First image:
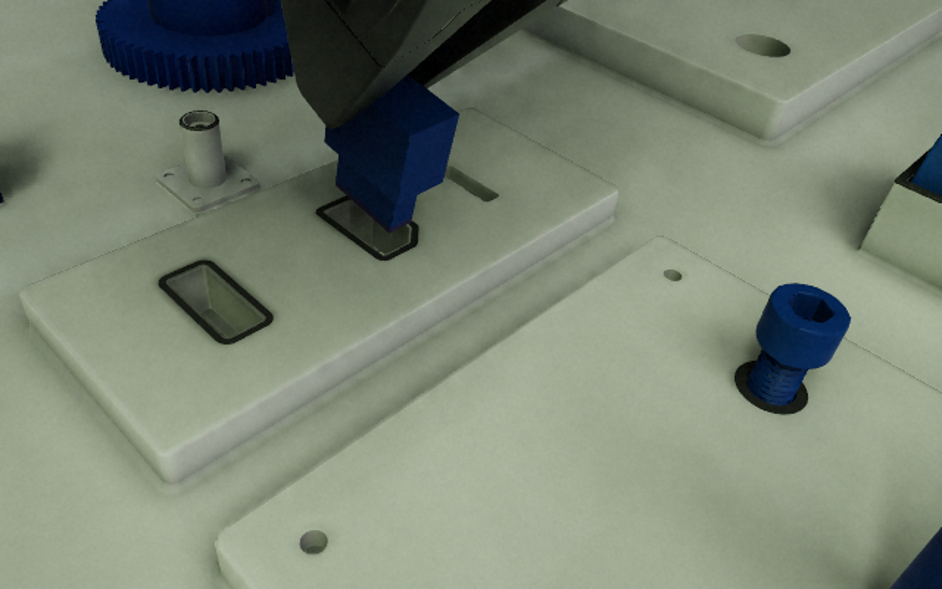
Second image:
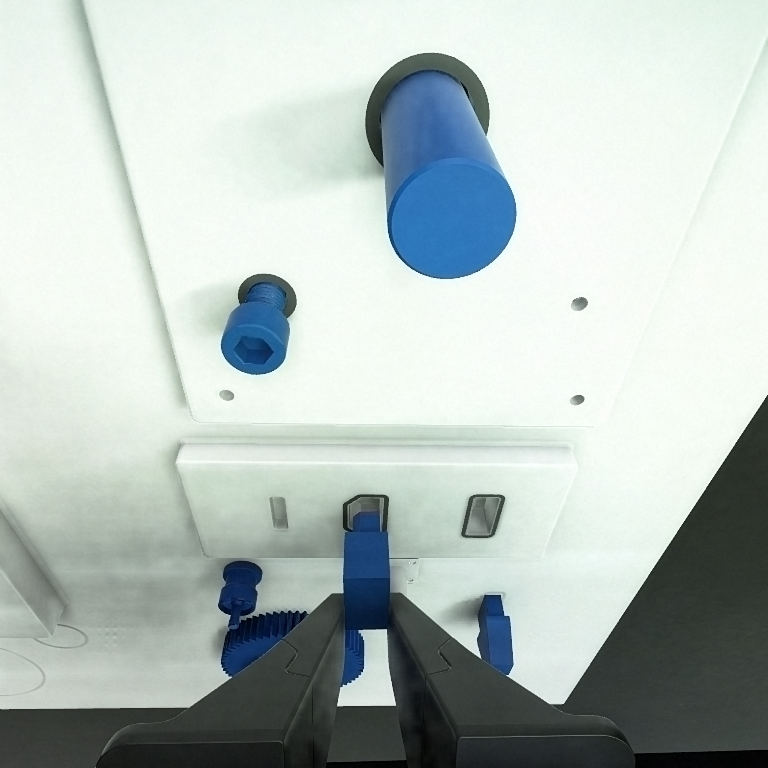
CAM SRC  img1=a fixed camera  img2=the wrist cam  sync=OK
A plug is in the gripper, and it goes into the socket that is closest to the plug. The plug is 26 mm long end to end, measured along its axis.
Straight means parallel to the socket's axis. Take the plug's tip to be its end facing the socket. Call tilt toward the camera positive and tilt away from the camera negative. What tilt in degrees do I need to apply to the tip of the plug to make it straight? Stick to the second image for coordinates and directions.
+10°
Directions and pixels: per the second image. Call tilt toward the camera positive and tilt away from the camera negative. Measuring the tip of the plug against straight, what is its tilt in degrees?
-10°
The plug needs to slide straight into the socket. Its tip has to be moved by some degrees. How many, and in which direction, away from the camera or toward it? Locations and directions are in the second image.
10 degrees, toward the camera.
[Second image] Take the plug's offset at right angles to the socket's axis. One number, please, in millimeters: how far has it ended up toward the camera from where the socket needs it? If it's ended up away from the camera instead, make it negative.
+1.7 mm
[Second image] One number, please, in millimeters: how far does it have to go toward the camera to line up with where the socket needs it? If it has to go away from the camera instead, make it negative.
-1.7 mm
